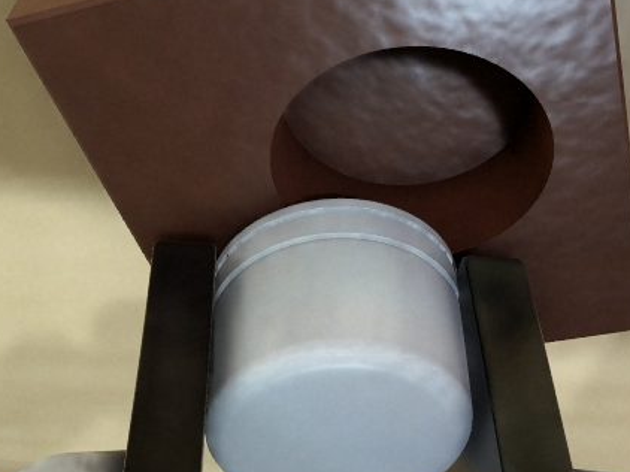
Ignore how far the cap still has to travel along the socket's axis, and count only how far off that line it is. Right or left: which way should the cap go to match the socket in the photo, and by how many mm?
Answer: Right, 9.2 mm
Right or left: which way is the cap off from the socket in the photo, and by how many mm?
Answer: Left, 9.2 mm
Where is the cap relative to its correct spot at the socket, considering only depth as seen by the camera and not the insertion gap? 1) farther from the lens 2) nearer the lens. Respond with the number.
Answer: 1
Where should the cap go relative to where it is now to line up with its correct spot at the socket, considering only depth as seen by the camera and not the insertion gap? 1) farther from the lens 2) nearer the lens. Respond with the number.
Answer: 2
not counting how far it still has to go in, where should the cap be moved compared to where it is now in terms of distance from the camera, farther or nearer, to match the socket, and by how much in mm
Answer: nearer, 19.6 mm
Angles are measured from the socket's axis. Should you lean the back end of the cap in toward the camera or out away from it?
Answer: away
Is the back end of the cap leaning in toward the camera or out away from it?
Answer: toward
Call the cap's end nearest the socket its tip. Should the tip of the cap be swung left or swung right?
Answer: It should be swung right.
